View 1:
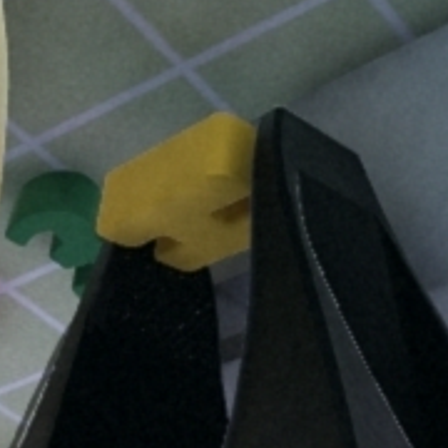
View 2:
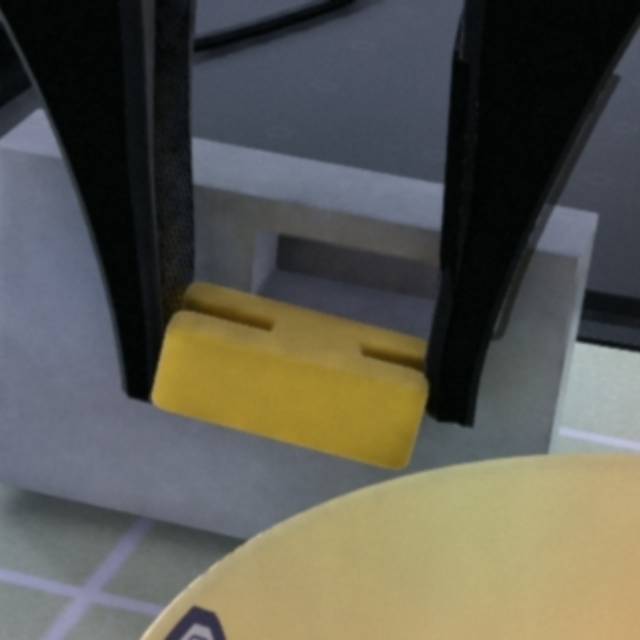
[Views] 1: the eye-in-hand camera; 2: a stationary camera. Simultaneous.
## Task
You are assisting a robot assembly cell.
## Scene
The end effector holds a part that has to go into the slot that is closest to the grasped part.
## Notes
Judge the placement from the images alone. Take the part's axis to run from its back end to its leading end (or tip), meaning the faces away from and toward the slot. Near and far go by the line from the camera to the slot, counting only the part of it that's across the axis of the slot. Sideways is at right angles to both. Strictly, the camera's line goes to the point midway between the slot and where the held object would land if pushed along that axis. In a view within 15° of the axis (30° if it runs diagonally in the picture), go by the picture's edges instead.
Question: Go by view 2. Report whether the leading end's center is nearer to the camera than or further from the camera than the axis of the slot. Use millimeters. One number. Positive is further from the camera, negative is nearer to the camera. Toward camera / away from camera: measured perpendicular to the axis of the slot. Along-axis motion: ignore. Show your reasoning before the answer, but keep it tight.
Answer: View 2: leading end at (304, 346), slot at (371, 290)
View 1: leading end at (251, 218), slot at (281, 286)
Let g be the gap along the axis, d the offset away from view 2's camera, and s the offset to the right in view 2
s ≈ -3.9 mm
In view 2 it looks 11.1 mm out along the axis: 0.44 g + 0.9 d + 0.01 s = 11.1
In view 1 it looks 10.7 mm out along the axis: 0.74 g + 0.26 d + 0.62 s = 10.7
Solving: g = 16.2 mm, d = 4.5 mm
So: 4.5

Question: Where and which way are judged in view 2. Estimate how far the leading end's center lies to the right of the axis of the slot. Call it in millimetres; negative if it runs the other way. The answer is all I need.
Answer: -3.9

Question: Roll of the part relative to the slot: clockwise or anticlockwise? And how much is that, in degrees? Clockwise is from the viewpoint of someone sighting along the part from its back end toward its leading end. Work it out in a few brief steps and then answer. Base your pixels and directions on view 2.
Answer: Across its leading end, its midline runs from (185, 315) to (423, 377)
Matched to the slot, that would run from (183, 328) to (426, 364)
So it's rolled about 7° clockwise
So: 7 deg clockwise

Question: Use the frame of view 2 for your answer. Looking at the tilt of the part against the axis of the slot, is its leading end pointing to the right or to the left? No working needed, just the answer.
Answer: left

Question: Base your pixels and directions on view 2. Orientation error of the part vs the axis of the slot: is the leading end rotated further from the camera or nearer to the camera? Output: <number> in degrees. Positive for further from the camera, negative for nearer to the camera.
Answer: 11

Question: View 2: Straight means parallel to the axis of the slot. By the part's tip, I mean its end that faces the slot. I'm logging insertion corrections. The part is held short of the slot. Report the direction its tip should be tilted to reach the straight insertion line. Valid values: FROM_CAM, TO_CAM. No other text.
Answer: TO_CAM

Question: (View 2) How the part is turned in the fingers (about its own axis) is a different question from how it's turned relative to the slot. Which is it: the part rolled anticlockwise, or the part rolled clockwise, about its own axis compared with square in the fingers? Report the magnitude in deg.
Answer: 11 deg clockwise
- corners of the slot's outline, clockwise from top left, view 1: (213, 285), (358, 226), (361, 287), (206, 344)
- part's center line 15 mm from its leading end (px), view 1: (187, 189)
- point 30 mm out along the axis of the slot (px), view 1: (176, 200)
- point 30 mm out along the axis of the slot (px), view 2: (318, 380)
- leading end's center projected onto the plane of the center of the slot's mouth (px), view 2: (333, 300)
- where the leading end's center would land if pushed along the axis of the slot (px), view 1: (304, 263)
